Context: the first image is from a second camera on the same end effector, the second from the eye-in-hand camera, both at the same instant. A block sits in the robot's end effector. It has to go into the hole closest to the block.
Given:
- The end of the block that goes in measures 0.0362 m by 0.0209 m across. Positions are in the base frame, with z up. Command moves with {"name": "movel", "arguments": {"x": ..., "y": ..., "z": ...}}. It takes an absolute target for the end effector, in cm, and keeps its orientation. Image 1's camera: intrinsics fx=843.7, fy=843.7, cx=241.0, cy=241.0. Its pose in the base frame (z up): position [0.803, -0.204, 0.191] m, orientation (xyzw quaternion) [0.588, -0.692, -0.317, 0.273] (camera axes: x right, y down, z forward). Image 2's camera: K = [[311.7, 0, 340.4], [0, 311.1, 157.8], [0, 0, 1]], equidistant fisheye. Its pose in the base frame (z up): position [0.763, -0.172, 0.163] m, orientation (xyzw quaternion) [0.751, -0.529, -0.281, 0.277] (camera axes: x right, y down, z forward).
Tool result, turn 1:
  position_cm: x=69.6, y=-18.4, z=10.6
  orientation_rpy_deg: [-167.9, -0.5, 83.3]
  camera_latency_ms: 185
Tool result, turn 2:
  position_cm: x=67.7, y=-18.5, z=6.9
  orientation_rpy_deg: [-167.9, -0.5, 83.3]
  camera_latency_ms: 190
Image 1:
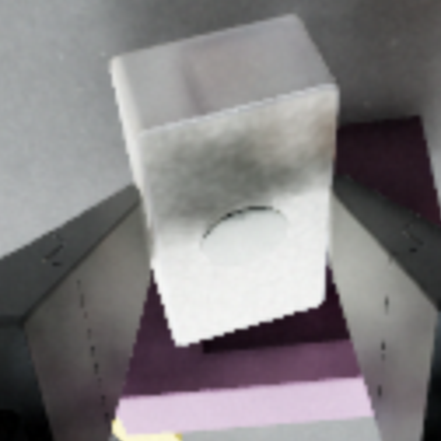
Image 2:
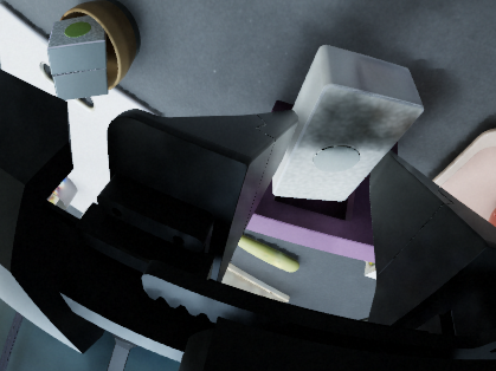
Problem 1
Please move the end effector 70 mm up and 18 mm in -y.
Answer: {"name": "movel", "arguments": {"x": 67.7, "y": -20.3, "z": 13.9}}
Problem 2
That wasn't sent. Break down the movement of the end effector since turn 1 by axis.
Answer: x=-1.9, y=-0.1, z=-3.7
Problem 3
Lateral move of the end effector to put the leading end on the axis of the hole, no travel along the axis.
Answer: {"name": "movel", "arguments": {"x": 67.7, "y": -19.2, "z": 6.5}}
